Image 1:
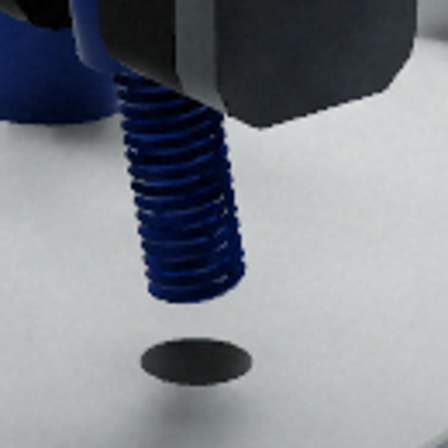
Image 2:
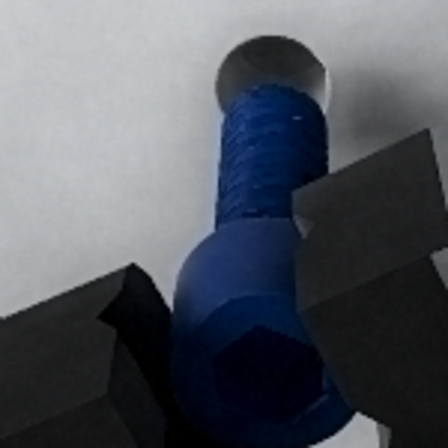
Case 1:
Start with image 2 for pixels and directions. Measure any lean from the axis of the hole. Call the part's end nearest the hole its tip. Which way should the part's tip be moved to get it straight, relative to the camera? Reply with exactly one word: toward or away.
away
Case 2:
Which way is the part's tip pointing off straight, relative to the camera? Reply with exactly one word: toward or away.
toward
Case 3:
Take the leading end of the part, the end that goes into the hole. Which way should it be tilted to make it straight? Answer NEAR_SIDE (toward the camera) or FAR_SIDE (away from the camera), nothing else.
FAR_SIDE
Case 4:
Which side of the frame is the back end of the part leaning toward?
Right
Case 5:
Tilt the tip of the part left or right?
Right
